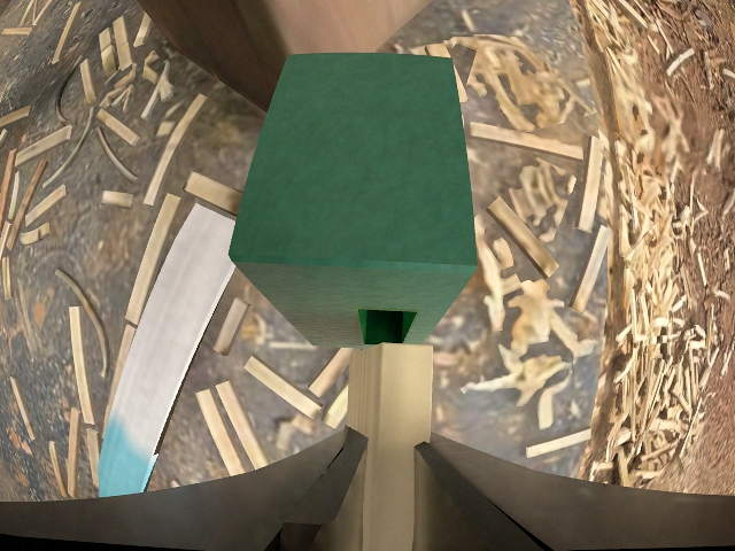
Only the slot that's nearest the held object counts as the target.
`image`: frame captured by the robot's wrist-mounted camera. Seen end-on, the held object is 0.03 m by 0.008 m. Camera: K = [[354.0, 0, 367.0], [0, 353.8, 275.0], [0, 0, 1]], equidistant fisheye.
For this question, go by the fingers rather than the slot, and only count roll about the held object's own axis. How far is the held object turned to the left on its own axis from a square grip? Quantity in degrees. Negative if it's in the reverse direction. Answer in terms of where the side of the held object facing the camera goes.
-12.8

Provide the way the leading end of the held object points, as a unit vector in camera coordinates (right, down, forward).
[0.05, -0.96, 0.28]

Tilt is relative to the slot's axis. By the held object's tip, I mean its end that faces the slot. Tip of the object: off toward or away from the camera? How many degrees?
Toward, 4.3°

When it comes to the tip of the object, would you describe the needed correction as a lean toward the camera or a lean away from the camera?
Away

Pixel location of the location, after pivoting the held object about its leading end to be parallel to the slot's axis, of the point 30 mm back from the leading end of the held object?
[373, 509]

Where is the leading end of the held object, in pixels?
[383, 350]

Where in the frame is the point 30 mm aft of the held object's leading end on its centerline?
[375, 506]

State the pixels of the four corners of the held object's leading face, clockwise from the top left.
[349, 353], [381, 342], [433, 344], [384, 355]

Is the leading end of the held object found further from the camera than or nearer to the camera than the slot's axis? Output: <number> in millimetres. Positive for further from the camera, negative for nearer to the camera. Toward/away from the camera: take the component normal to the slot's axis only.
0

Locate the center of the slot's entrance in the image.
[384, 331]

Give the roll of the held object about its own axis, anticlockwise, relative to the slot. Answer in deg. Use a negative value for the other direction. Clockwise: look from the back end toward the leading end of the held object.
-12.7

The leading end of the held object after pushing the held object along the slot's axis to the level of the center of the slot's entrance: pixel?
[384, 331]
